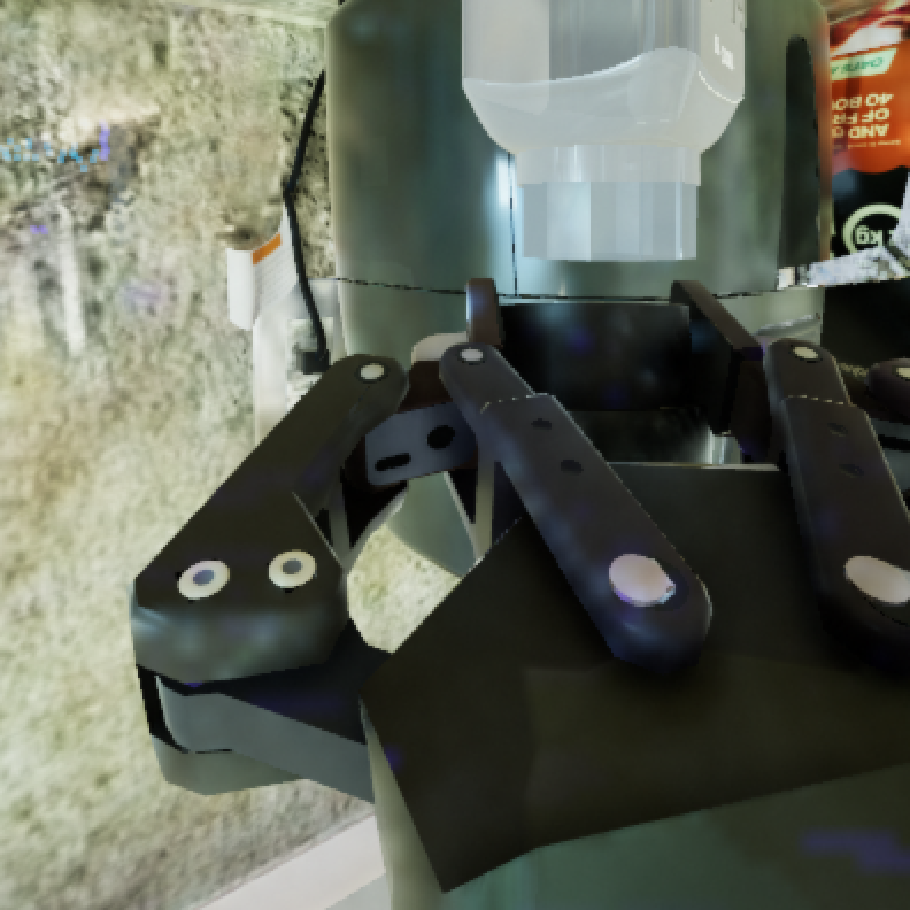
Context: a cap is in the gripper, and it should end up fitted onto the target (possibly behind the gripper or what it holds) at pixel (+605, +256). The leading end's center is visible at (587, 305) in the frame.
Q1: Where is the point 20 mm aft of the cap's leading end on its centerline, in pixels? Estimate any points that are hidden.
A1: (590, 389)
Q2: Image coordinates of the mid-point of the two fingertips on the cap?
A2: (581, 309)
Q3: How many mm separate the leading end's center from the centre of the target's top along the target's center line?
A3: 12 mm
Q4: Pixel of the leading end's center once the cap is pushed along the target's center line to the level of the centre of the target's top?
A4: (587, 256)
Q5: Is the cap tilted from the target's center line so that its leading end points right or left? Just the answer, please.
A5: Left
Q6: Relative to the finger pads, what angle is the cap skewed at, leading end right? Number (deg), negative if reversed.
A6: 0
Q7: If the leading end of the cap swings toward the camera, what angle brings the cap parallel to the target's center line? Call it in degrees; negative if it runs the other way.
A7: 10
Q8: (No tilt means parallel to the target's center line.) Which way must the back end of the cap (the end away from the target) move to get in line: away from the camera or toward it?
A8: Away from the camera
